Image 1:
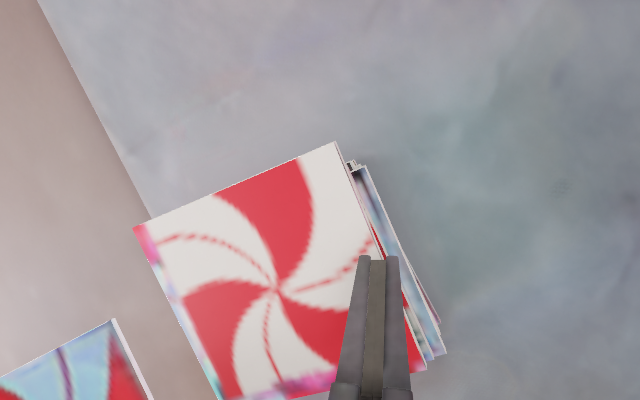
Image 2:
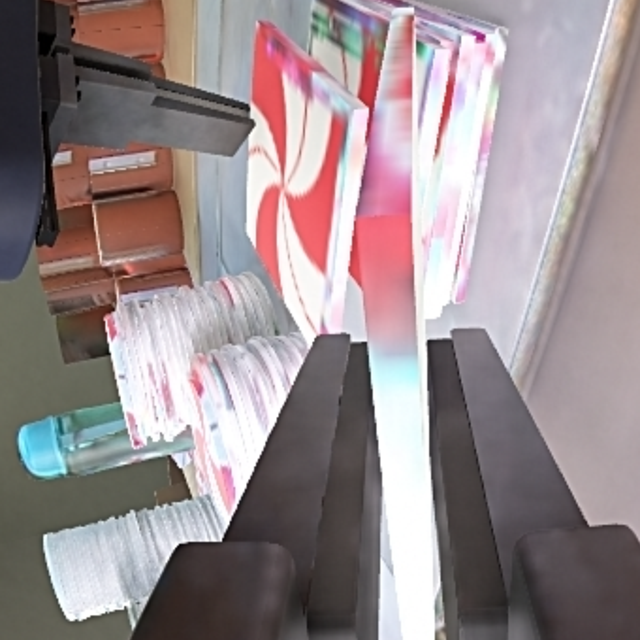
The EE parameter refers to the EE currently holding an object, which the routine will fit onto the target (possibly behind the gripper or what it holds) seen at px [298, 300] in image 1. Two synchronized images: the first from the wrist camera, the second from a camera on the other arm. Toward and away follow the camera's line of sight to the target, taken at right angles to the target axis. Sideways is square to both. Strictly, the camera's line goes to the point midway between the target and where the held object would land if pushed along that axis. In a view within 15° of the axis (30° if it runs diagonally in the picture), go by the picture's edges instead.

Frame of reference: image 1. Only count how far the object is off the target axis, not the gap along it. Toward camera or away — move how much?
10.1 mm away from the camera.
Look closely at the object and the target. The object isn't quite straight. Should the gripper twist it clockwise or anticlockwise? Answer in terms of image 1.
anticlockwise
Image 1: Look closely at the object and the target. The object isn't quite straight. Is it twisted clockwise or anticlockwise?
clockwise
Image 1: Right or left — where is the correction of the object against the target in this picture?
Right
